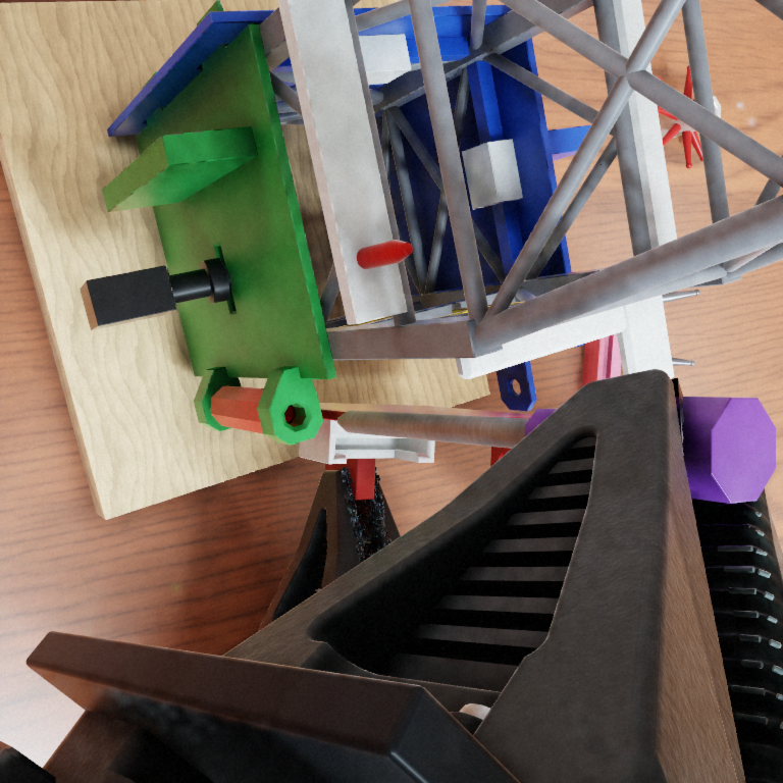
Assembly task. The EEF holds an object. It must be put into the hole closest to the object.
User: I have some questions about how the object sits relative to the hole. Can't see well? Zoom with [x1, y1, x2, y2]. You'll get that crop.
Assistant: [250, 340, 420, 510]
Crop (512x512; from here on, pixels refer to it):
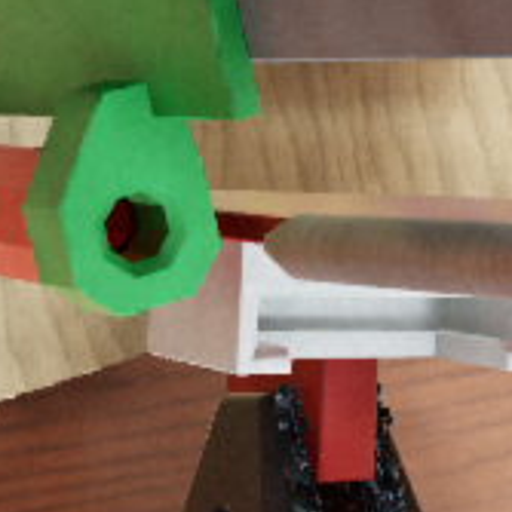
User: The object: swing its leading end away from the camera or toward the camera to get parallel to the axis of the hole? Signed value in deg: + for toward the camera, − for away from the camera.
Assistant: -1
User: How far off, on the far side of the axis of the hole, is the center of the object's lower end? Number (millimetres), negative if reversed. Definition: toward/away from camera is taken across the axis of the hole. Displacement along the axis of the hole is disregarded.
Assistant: 2
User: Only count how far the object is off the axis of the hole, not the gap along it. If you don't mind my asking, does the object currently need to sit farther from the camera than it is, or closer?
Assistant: closer
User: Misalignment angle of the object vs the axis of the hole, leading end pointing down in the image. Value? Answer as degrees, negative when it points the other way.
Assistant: 1
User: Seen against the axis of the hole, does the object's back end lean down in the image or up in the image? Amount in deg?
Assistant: Up, 1 degree
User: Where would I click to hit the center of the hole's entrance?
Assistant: (142, 227)
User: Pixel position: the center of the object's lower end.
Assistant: (272, 244)
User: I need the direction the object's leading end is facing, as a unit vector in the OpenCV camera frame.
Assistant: [-0.53, 0.00, 0.85]
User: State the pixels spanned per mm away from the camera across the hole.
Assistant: 9.4
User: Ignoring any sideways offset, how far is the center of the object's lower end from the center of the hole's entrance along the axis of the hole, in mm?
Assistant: 25 mm
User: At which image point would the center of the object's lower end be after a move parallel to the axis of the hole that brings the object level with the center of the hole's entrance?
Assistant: (156, 229)
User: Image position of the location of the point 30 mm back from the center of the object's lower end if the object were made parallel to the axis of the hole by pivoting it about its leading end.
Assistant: (447, 265)
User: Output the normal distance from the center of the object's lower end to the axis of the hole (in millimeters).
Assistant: 2 mm
